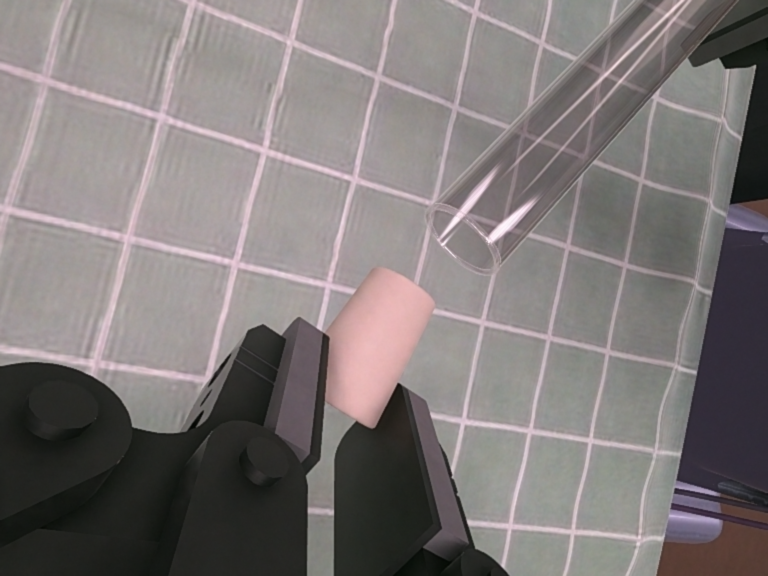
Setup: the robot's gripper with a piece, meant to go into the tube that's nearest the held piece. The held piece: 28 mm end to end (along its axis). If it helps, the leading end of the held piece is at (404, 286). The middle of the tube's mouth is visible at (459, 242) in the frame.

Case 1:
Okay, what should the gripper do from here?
Tilt the piece's rear end 11.4° to the left, pivoting on its leading end. Shift the piece 2 mm to the right and 3 mm nearer to the camera. Then push it straight in.
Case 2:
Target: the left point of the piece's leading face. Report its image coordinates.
(373, 266)
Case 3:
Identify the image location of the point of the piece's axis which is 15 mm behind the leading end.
(366, 348)
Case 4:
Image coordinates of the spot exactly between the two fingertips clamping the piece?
(331, 411)
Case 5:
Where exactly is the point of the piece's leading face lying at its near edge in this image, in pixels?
(411, 279)
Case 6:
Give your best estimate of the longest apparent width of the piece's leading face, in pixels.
75
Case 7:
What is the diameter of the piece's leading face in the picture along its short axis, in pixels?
18
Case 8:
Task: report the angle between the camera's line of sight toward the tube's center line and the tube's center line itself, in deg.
66.3
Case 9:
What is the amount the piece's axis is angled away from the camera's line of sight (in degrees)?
75.8
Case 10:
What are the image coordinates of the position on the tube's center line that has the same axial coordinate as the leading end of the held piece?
(414, 290)
